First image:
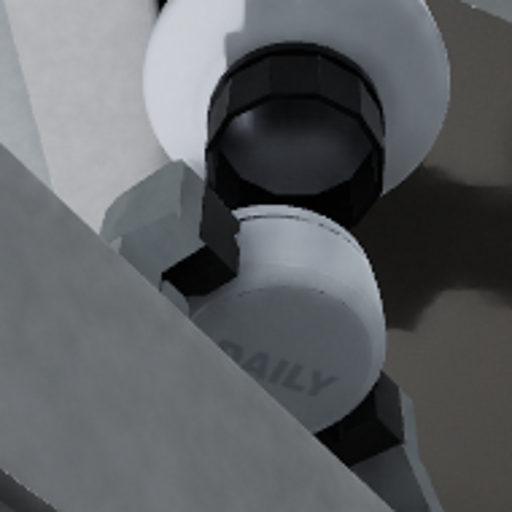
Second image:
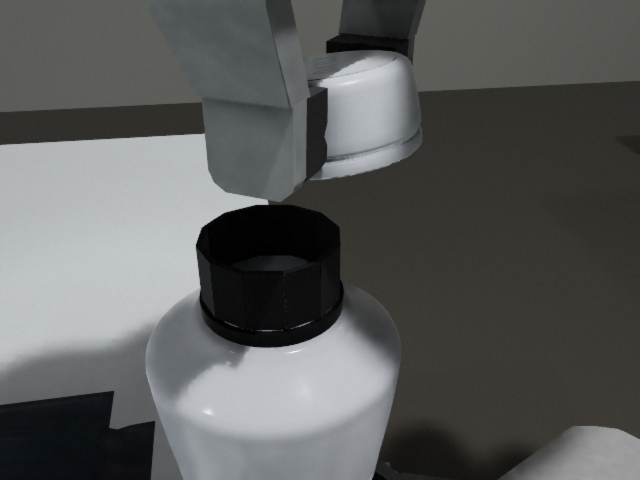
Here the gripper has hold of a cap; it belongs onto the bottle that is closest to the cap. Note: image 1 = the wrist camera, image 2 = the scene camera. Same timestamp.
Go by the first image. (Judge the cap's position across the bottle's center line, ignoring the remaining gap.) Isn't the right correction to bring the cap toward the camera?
Yes
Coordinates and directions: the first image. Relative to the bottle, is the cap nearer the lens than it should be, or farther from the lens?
Farther
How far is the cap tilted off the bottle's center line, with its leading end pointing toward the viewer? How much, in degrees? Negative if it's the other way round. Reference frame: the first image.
-4
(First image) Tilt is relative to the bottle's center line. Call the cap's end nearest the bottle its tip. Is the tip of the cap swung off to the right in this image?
No.
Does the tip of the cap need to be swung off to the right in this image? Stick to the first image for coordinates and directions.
Yes.
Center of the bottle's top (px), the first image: (294, 171)
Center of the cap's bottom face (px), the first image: (263, 299)
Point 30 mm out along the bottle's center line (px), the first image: (292, 271)
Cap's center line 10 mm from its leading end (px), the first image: (270, 333)
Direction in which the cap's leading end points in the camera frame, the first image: [-0.06, -0.59, 0.80]
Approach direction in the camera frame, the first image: [0.08, -0.65, 0.75]
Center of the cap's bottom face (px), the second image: (332, 150)
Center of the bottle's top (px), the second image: (269, 235)
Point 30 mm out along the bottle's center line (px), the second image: (263, 113)
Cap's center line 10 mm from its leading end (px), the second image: (326, 106)
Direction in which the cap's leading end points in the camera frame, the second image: [0.14, 0.90, 0.40]
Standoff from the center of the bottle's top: 20.5 mm
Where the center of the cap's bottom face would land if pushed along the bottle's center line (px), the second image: (332, 230)
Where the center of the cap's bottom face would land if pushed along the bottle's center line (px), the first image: (267, 231)
